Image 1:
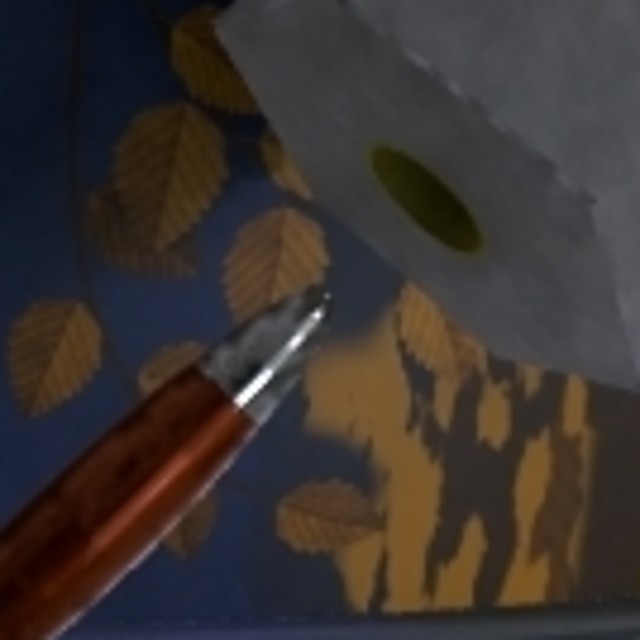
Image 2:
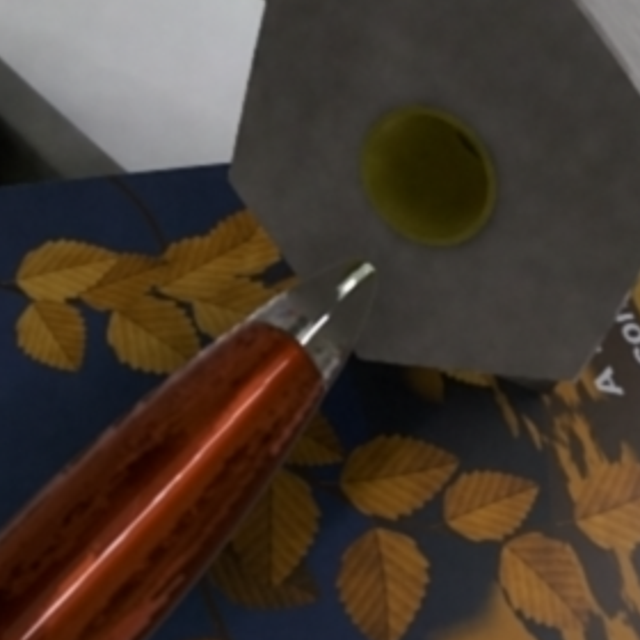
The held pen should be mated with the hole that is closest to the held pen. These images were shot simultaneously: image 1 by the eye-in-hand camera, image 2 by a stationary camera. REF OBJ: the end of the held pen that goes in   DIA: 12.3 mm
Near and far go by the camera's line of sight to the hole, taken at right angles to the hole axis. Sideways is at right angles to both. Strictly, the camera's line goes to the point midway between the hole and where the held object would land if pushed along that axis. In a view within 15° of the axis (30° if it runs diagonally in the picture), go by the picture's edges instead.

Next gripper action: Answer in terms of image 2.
Swing the held pen's rear end 4° toward the top of the picture and 7° toward the viewer, pivoting on its leading end. Move the held pen 3 mm toward the top of the picture and 4 mm toward the viewer. Then guide it straight in.
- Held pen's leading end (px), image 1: (326, 295)
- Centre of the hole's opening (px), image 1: (425, 200)
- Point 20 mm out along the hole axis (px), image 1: (299, 335)
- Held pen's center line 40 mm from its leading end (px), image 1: (59, 551)
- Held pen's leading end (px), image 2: (363, 271)
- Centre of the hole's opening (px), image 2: (425, 178)
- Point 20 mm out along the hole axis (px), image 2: (334, 253)
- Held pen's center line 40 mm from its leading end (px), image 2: (90, 564)
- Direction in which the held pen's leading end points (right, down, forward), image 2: [0.47, -0.47, 0.74]
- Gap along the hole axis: 14 mm
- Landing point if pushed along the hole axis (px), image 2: (419, 219)
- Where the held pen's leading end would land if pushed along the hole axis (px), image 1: (408, 207)
